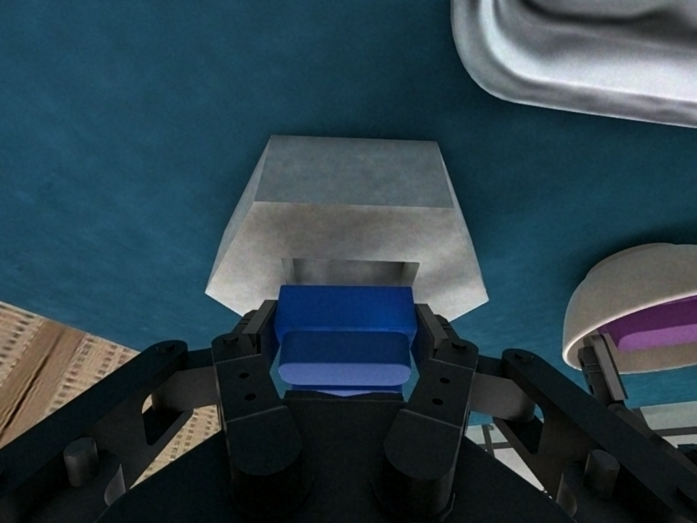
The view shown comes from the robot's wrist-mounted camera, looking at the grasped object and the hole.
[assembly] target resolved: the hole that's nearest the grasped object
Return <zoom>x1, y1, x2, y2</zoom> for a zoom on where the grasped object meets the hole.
<zoom>260, 180, 510, 430</zoom>
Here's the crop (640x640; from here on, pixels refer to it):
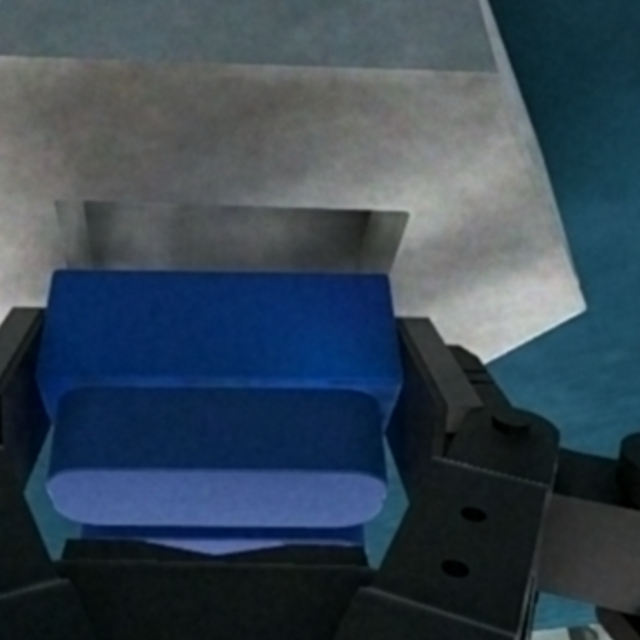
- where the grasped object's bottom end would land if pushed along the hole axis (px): [221, 317]
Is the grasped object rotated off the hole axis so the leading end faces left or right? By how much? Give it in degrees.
0°
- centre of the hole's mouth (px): [226, 301]
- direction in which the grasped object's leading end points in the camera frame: [0.01, -0.78, 0.63]
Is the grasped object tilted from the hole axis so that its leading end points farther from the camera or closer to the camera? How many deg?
1° farther
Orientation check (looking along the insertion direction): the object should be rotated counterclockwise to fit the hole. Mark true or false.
False
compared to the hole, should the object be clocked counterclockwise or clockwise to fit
clockwise
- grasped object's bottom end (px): [221, 353]
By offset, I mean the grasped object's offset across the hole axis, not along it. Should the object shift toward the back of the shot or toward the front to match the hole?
Toward the front
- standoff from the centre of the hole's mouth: 8.6 mm
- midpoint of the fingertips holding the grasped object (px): [219, 365]
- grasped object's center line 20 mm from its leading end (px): [219, 445]
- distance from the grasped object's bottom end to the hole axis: 6.4 mm
